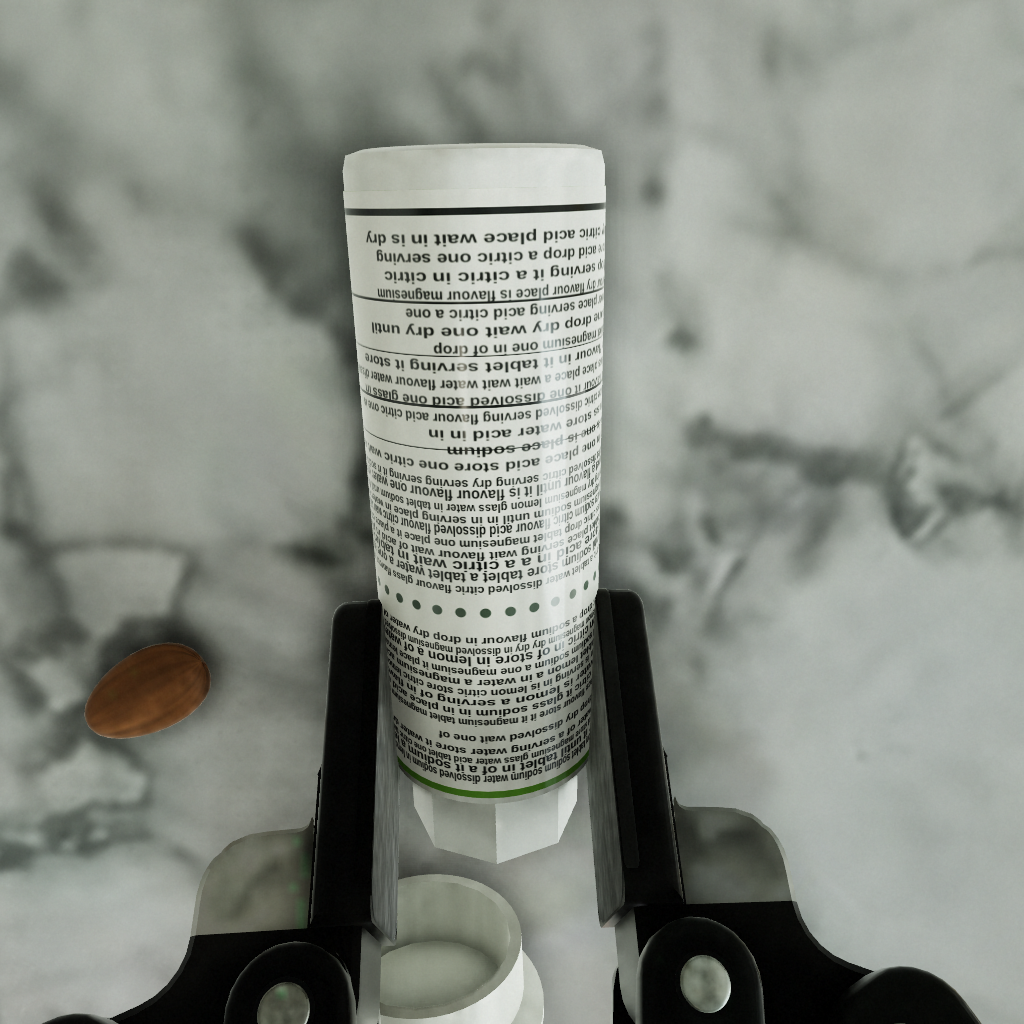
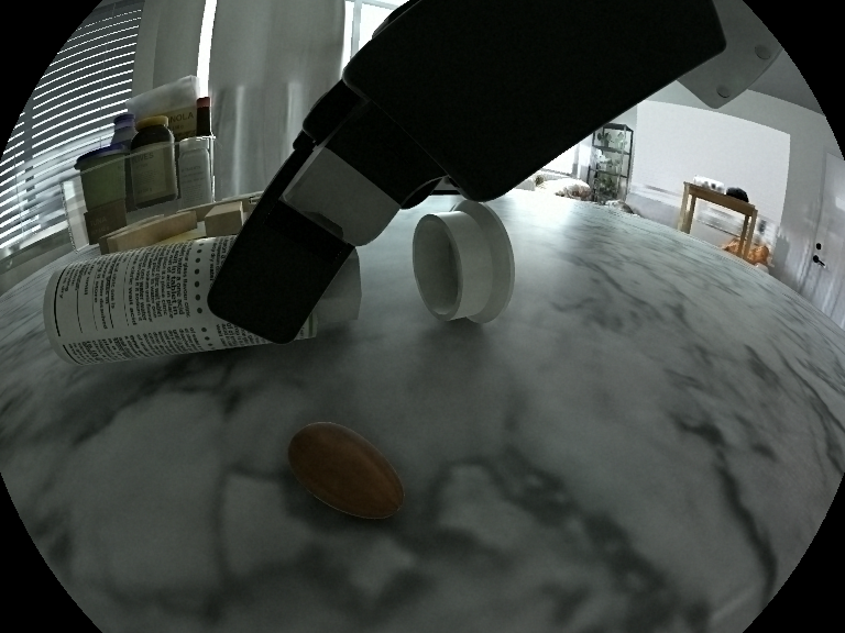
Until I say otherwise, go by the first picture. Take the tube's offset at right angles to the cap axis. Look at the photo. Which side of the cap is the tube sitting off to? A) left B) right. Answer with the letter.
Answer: B

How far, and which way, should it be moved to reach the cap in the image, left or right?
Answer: 11.1 mm left

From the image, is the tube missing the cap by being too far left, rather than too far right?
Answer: No

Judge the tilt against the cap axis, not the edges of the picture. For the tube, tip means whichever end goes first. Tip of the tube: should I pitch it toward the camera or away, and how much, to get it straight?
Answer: Toward, 6.6°

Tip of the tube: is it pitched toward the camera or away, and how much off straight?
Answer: Away, 6.6°

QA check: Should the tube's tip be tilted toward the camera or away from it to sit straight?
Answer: The tip should be tilted 6.6° toward the camera.

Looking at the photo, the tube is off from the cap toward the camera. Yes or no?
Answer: No

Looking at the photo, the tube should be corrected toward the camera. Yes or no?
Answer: Yes
